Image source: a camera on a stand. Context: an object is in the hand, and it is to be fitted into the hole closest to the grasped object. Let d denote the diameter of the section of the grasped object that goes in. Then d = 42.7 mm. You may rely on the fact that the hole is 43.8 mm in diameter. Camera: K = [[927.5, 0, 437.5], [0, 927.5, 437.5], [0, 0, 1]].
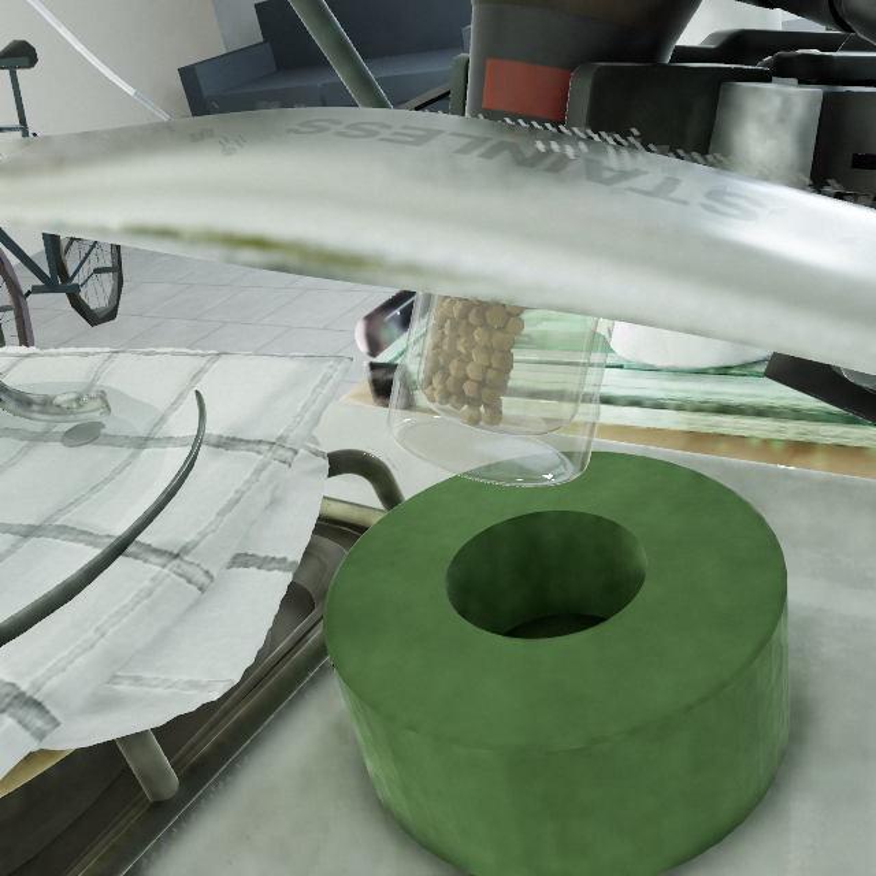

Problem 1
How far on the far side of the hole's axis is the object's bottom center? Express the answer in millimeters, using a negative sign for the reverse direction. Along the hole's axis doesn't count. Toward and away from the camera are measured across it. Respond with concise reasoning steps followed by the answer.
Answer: Bottom at [485, 449], hole at [544, 568]
Gap along the axis ≈ 28.4 mm
Pushed straight in, it lands at [506, 558]
Its miss has a component of 17.0 px farther from the camera
Scale that way ≈ 2.79 px/mm
Offset = 17.0 / 2.79 = 6.1 mm
Final answer: 6.1
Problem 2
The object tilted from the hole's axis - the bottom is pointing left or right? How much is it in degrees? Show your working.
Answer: Bottom at [485, 449]
50 mm back along its center line: [536, 207]
If it were straight, that would be at [438, 216]
The difference has a component of 99.4 px right
At about 5.38 px/mm, that's 99.4 / 5.38 = 18.5 mm
Its back end leans asin(18.5 / 50) = 22° that way, so its bottom points left
Final answer: left, 22 degrees
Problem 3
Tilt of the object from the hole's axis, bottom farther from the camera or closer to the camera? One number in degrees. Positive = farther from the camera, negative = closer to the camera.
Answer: -11
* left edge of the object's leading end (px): [386, 432]
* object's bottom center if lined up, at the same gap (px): [524, 457]
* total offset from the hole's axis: 9.8 mm
